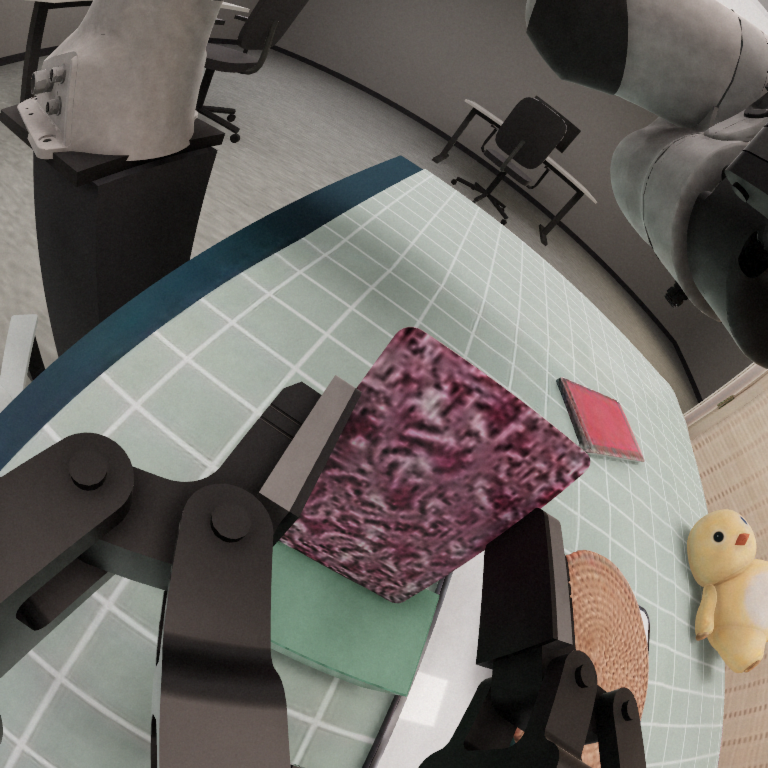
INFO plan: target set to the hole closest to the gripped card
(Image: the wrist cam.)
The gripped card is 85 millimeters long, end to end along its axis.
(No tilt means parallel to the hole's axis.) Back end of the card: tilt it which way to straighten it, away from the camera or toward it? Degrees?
Toward the camera, 12°
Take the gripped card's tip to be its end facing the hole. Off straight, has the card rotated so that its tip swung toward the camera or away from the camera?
Toward the camera
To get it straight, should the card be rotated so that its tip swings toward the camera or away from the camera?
Away from the camera
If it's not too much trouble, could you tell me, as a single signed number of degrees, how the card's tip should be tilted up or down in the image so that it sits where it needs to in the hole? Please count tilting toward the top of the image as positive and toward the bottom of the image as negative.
+10°
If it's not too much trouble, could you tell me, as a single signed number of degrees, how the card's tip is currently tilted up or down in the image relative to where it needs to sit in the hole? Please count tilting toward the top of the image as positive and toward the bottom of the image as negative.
-10°
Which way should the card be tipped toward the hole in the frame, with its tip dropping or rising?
rising
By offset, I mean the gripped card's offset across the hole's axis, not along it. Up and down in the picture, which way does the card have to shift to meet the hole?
Up
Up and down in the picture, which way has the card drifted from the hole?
Down
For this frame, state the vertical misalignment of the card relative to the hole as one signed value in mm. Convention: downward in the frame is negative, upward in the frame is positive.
-4.4 mm
